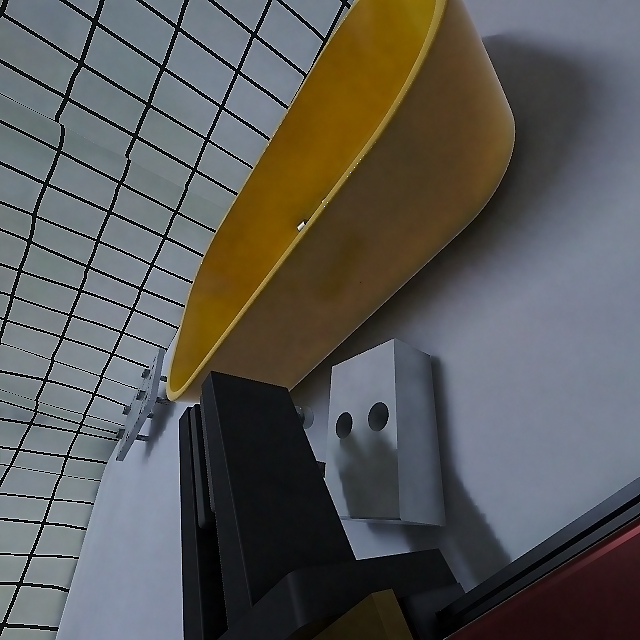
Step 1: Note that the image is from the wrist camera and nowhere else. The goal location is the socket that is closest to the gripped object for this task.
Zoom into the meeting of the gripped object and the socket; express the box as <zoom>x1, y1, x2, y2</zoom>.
<zoom>270, 350, 370, 450</zoom>
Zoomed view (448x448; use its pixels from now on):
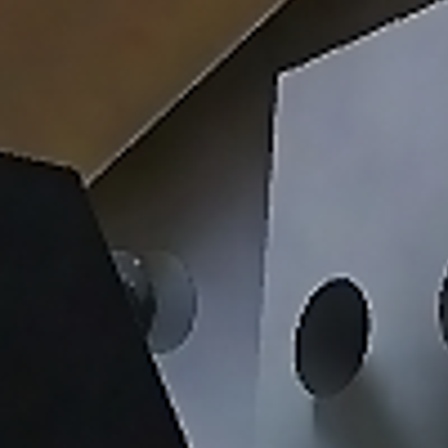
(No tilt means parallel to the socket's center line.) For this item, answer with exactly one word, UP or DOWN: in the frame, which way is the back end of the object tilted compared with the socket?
DOWN
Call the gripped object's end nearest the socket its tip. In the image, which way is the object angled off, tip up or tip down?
Tip up
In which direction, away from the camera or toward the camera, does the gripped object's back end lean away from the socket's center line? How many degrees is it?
Toward, 15°
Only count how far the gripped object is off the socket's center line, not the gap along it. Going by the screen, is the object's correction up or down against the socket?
The correction is up on the screen.
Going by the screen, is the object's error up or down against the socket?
The error is down on the screen.
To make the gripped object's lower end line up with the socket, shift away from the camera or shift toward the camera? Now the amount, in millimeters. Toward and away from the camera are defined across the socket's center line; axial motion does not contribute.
Toward, 3.9 mm
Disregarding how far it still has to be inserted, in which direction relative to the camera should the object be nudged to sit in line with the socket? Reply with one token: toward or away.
toward
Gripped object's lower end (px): [162, 301]
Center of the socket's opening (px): [331, 337]
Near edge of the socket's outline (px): [367, 347]
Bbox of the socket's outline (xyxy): [294, 278, 369, 398]
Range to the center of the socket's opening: 14.4 cm
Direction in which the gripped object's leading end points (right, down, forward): [0.67, 0.17, 0.72]
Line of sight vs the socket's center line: 52°
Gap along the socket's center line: 15.3 mm
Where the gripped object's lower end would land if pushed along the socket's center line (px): [302, 341]
